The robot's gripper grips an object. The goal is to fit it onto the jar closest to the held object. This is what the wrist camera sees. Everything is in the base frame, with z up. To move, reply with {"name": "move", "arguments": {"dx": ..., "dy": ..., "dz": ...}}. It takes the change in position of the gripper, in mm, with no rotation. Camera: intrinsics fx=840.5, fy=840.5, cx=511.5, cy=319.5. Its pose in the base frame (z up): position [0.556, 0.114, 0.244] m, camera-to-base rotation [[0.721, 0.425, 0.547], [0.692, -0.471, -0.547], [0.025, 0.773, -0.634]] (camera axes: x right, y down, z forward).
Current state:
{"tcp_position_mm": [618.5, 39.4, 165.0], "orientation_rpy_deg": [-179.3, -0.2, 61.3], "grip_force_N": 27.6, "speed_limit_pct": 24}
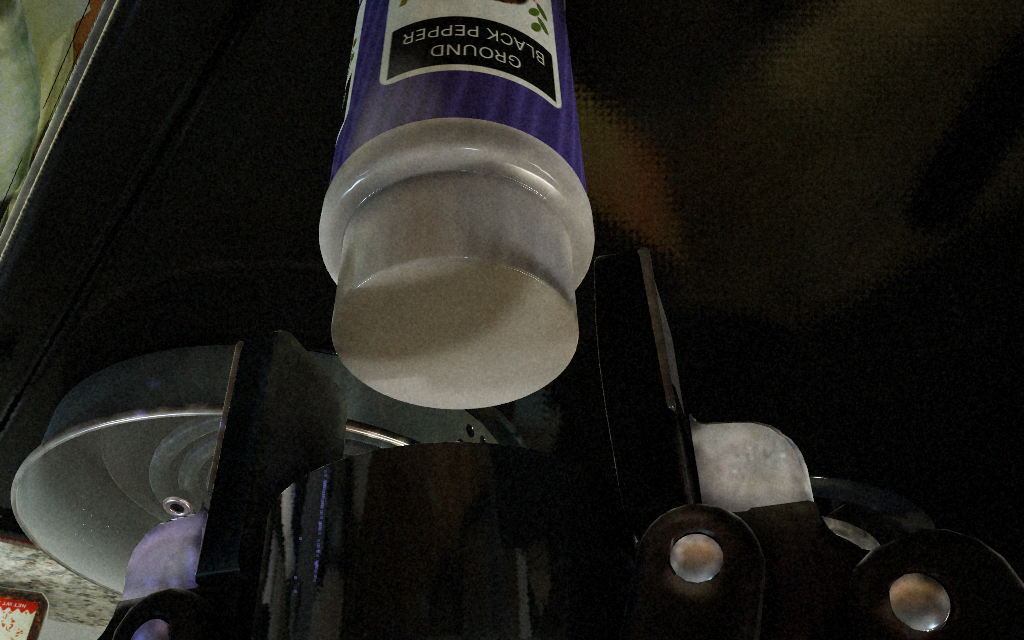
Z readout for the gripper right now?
165.0 mm

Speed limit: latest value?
24%

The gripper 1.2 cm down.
{"name": "move", "arguments": {"dx": 0.0, "dy": 0.0, "dz": -12.0}}

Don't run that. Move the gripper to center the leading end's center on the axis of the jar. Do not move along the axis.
{"name": "move", "arguments": {"dx": 4.2, "dy": -5.2, "dz": 0.0}}
